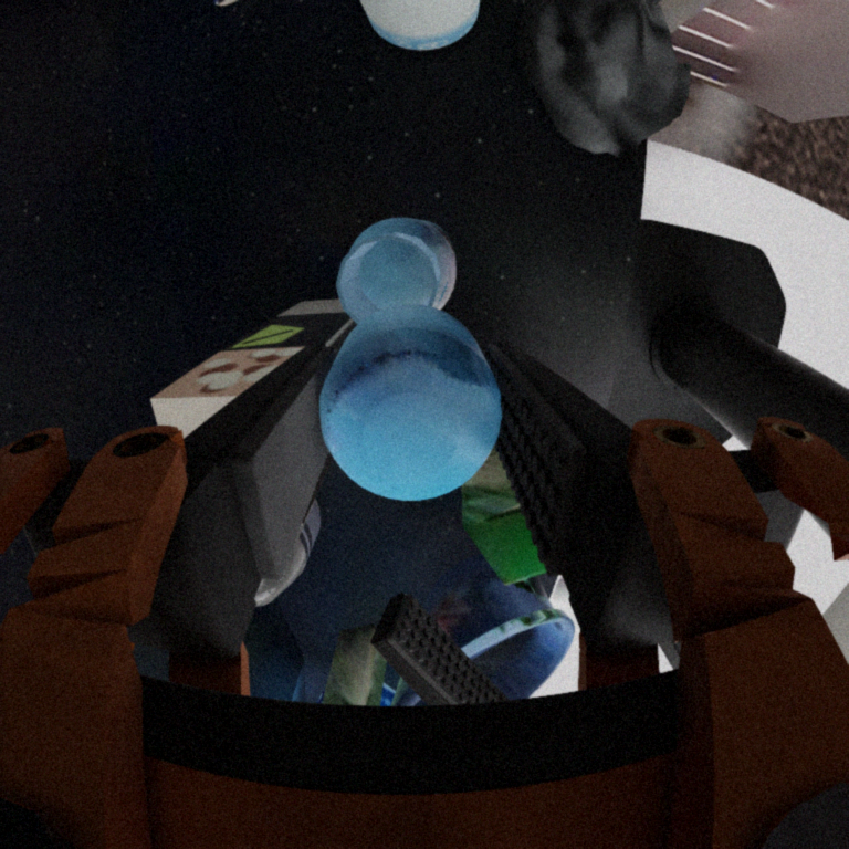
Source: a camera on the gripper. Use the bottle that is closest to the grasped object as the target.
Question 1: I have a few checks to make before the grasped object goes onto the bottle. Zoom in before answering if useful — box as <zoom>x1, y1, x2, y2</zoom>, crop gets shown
<zoom>310, 200, 610, 500</zoom>
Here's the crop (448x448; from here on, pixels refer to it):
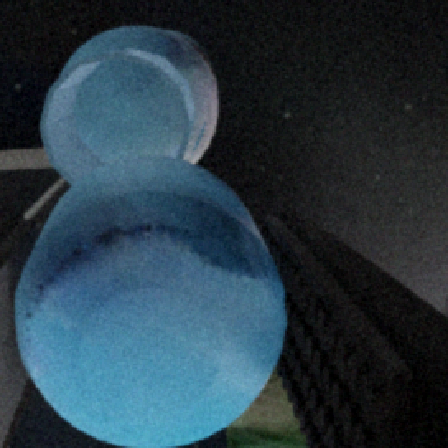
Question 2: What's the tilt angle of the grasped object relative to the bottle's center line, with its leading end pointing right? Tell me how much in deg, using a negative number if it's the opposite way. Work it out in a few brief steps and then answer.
Leading end at (150, 266)
30 mm back along its center line: (150, 345)
If it were straight, that would be at (128, 346)
The difference has a component of 21.8 px right
At about 7.63 px/mm, that's 21.8 / 7.63 = 2.9 mm
Its tail end leans asin(2.9 / 30) = 6° that way, so its leading end points left
Answer: -6
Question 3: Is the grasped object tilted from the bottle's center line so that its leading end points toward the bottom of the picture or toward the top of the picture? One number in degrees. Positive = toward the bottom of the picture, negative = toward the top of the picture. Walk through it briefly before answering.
Leading end at (150, 266)
30 mm back along its center line: (150, 345)
If it were straight, that would be at (128, 346)
The difference has a component of 1.0 px toward the top of the picture
At about 6.84 px/mm, that's 1.0 / 6.84 = 0.1 mm
Its tail end leans asin(0.1 / 30) = 0° that way
Answer: 0
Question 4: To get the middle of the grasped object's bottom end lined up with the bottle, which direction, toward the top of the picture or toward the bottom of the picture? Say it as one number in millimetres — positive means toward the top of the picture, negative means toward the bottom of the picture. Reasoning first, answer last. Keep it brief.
Leading end at (150, 266), bottle at (114, 127)
Gap along the axis ≈ 32.5 mm
Pushed straight on, it lands at (164, 214)
Its miss has a component of 86.8 px toward the bottom of the picture
Scale that way ≈ 4.51 px/mm
Offset = 86.8 / 4.51 = 19.2 mm
Answer: 19.2
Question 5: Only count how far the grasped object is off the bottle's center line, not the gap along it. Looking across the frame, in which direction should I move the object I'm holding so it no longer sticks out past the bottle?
To the left.
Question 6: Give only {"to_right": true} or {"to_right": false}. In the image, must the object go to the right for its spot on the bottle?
{"to_right": false}
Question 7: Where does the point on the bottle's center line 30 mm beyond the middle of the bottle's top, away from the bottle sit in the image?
(87, 153)
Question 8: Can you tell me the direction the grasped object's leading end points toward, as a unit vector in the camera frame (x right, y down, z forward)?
[-0.03, -0.44, 0.90]
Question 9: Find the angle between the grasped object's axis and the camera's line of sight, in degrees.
20°
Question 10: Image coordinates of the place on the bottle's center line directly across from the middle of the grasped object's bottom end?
(85, 155)
